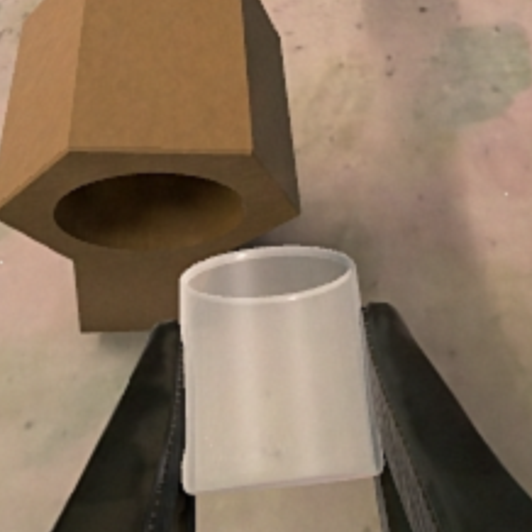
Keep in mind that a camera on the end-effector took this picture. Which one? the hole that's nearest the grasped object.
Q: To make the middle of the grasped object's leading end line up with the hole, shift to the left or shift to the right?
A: Left

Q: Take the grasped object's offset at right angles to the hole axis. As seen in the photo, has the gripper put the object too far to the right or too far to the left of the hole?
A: It has put it too far to the right.

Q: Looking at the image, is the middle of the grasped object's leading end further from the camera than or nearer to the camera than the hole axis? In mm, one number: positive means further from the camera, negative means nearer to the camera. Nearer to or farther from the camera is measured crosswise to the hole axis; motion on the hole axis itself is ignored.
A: -7.4
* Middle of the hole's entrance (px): [152, 215]
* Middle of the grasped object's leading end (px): [268, 274]
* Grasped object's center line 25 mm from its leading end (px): [284, 481]
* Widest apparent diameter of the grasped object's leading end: 175 px
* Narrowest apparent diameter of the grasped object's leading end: 51 px
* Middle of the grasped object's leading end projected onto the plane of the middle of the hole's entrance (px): [261, 190]
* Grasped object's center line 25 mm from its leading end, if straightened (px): [285, 480]
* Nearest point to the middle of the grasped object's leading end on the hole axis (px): [150, 298]
